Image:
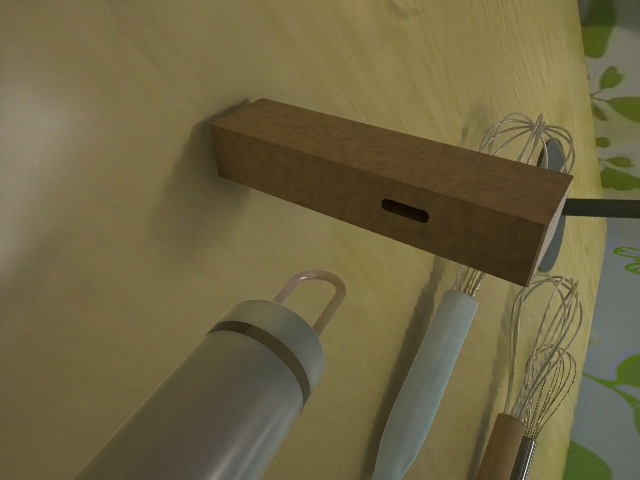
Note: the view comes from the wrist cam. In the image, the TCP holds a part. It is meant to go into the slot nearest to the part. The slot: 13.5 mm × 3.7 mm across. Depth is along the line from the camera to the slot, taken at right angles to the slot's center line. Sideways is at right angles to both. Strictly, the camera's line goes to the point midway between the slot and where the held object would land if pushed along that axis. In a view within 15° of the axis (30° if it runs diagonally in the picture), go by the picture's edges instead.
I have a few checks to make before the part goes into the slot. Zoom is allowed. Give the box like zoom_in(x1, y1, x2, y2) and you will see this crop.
zoom_in(210, 0, 540, 330)
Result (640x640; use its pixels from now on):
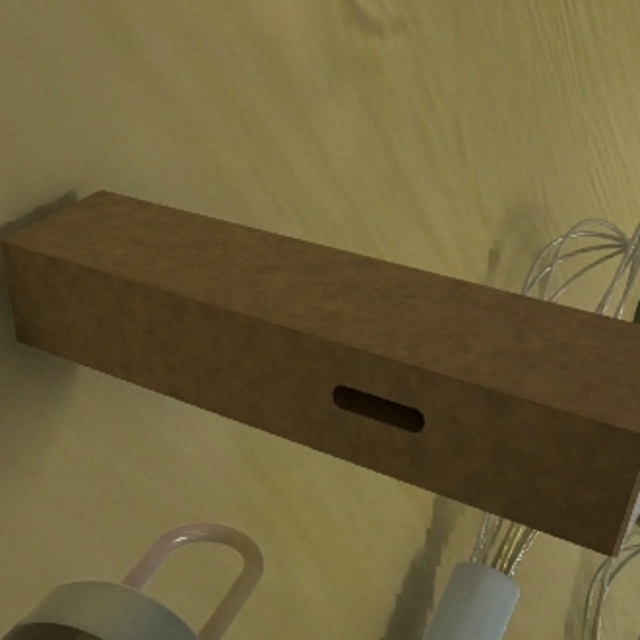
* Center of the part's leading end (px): (229, 529)
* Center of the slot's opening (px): (377, 408)
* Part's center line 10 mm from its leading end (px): (186, 586)
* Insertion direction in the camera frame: [0.56, -0.51, 0.66]
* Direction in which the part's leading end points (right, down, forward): [0.43, -0.50, 0.75]
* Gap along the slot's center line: 0.0358 m
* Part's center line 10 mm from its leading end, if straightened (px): (173, 586)
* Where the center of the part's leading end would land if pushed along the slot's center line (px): (381, 376)
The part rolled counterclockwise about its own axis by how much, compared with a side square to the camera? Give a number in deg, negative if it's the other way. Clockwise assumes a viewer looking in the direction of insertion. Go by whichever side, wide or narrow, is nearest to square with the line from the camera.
27
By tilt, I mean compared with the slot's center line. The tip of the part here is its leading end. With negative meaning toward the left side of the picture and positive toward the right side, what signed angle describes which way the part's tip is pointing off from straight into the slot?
-5°
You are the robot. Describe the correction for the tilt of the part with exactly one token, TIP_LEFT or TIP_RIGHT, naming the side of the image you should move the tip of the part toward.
TIP_RIGHT
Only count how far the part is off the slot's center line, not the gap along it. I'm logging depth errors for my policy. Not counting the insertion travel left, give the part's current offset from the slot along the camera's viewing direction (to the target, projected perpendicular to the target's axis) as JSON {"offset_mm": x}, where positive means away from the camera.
{"offset_mm": -4.3}
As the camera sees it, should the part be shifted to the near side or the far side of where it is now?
the far side
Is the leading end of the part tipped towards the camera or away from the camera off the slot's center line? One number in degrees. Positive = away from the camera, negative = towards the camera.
7
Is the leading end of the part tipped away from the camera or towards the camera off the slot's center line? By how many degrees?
Away, 7 deg
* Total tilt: 9 deg
